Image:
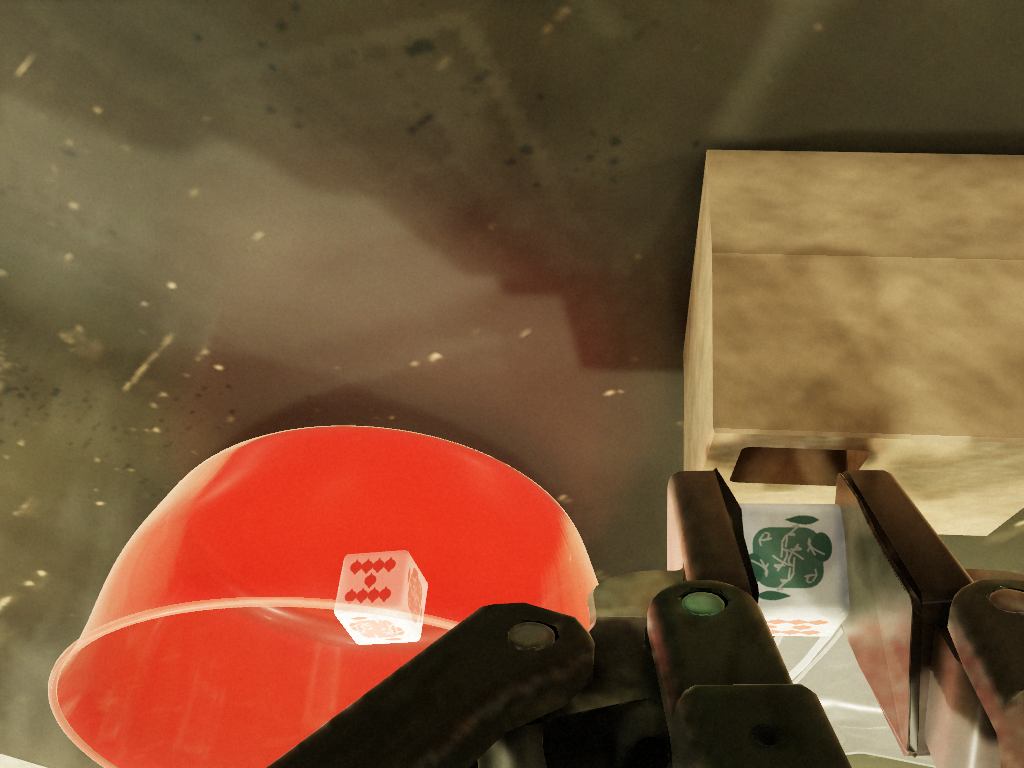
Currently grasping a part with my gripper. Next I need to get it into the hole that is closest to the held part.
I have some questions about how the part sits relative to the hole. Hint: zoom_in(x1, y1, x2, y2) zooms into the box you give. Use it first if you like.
zoom_in(630, 360, 930, 660)
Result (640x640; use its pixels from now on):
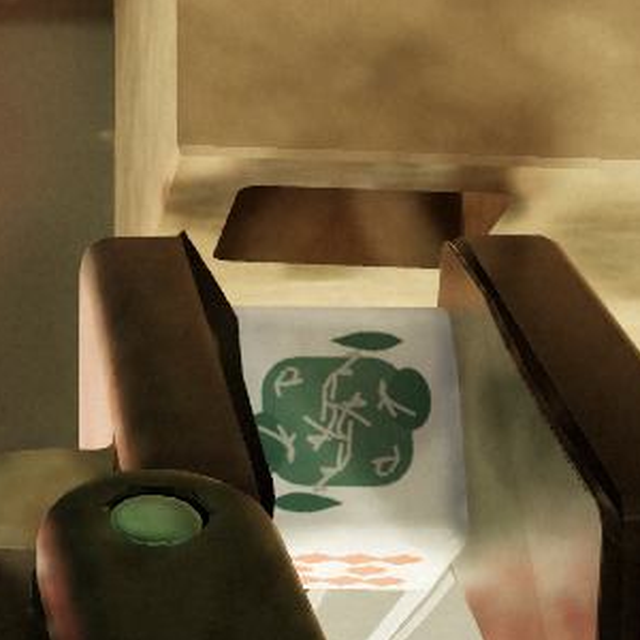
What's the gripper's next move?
Roll the part 2° clockwise, as seen from its rear end. Move the part 3 mm right and 3 mm closer to the camera. Then guide it straight in.
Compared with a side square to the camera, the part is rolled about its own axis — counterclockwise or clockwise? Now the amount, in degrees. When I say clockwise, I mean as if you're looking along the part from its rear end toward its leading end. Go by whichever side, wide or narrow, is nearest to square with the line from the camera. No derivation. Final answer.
Clockwise, 7°
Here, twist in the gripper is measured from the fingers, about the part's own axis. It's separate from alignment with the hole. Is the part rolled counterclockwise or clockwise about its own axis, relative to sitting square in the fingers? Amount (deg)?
Counterclockwise, 4°
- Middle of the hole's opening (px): (356, 229)
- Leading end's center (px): (316, 334)
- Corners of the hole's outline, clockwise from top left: (240, 184), (518, 194), (462, 270), (210, 260)
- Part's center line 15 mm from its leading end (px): (327, 556)
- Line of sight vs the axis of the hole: 73°
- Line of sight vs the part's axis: 75°
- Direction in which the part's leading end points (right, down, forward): [0.03, -0.93, 0.37]
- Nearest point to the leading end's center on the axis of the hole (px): (359, 324)
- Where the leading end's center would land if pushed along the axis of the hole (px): (314, 240)
